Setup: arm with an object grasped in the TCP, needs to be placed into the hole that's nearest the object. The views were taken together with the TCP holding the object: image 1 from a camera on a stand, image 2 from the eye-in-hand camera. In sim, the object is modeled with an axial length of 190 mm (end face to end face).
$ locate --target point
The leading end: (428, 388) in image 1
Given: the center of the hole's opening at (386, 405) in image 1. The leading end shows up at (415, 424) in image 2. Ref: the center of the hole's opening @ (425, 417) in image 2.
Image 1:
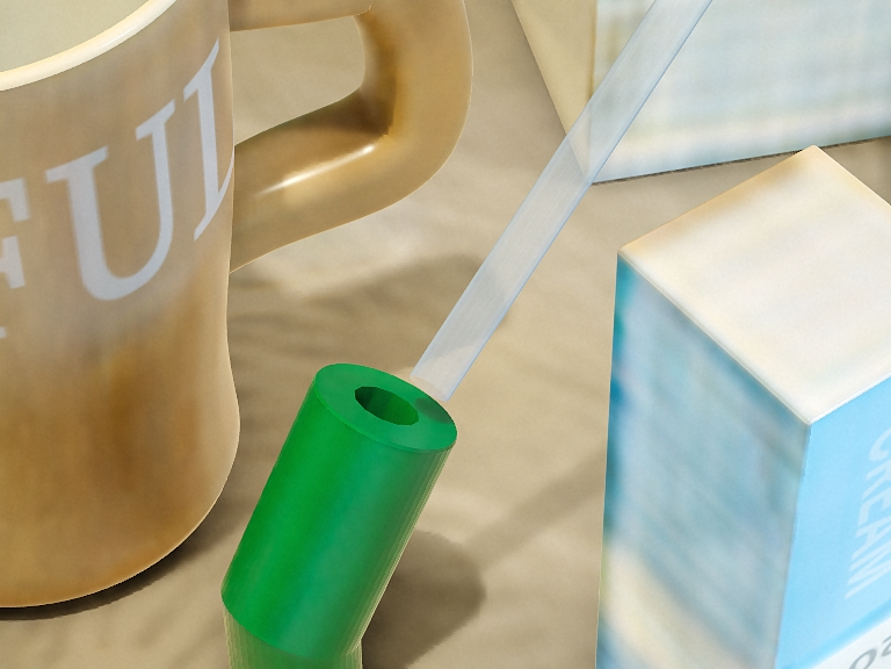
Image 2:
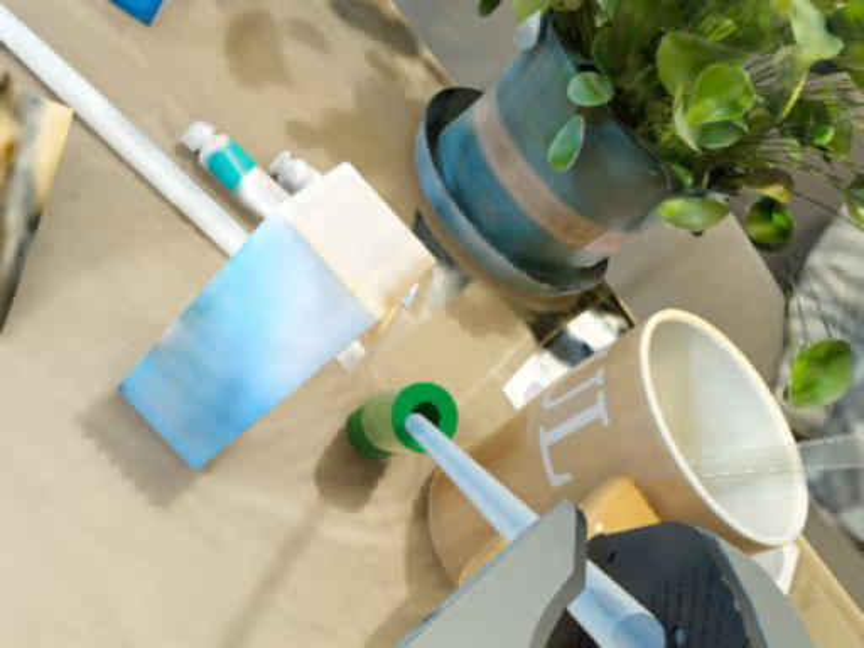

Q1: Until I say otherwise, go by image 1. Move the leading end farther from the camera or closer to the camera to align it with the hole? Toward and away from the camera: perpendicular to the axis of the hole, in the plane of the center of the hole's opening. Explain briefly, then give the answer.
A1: Image 1: leading end at (428, 388), hole at (386, 405)
Image 2: leading end at (415, 424), hole at (425, 417)
Let g be the gap along the axis, d the offset away from image 1's camera, and s the offset to the right in image 1
s ≈ 5.2 mm
In image 1 it looks 5.7 mm out along the axis: 0.91 g + 0.41 d = 5.7
In image 2 it looks 2.1 mm across the axis (down is positive): 0.98 d - 0.19 s = 2.1
Solving: g = 4.8 mm, d = 3.2 mm
Answer: Closer
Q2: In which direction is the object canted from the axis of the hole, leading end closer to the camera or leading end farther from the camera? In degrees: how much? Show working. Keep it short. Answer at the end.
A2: If it were straight, the object would be seen about 67° from end-on
It's seen about 77° from end-on
Its rear end leans 77 - 67 = 10° farther from the camera, so its leading end points closer to the camera
Answer: 10 degrees closer
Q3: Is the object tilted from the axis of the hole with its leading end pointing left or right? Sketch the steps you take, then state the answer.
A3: Leading end at (428, 388)
50 mm back along its center line: (590, 141)
If it were straight, that would be at (549, 130)
The difference has a component of 42.6 px right
At about 6.12 px/mm, that's 42.6 / 6.12 = 7.0 mm
Its rear end leans asin(7.0 / 50) = 8° that way, so its leading end points left
Answer: Left
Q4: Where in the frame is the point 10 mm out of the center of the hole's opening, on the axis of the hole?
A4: (409, 356)
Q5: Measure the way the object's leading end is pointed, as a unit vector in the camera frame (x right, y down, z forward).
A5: [-0.54, 0.82, 0.19]
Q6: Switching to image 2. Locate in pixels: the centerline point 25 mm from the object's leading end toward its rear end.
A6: (426, 435)
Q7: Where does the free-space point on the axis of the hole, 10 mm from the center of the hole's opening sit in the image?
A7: (434, 416)
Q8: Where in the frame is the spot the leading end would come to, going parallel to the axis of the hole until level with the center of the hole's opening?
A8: (411, 424)
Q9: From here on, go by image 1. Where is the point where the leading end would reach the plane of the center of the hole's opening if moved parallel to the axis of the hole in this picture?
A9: (417, 411)
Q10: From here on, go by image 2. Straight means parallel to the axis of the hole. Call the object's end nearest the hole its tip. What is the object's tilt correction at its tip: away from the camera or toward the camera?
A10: The tip needs 10° toward the camera.
